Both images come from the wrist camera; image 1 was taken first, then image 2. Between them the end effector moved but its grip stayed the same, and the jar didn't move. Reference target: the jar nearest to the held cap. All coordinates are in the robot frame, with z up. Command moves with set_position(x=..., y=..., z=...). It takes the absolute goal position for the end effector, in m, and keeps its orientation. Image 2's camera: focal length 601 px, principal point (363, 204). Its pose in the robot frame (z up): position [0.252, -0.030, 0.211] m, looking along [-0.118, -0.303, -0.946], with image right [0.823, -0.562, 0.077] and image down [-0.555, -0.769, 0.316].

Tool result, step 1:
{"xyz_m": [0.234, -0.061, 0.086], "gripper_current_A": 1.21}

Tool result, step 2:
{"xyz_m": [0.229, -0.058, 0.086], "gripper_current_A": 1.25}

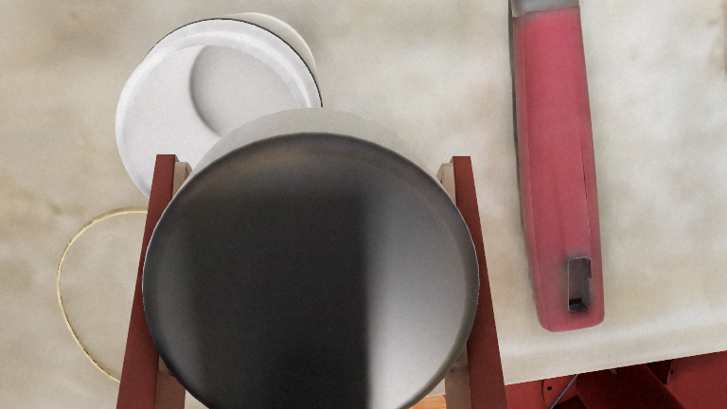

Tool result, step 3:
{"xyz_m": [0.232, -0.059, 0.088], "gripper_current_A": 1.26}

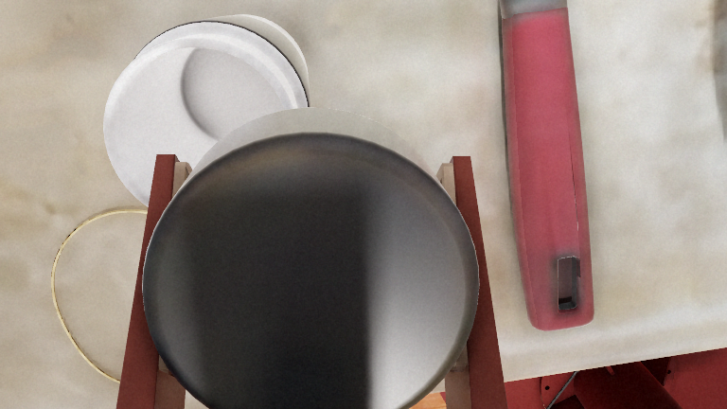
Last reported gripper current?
1.26 A

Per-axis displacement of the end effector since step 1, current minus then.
[-0.002, 0.002, 0.002]

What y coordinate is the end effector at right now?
-0.059

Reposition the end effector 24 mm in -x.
set_position(x=0.208, y=-0.059, z=0.088)
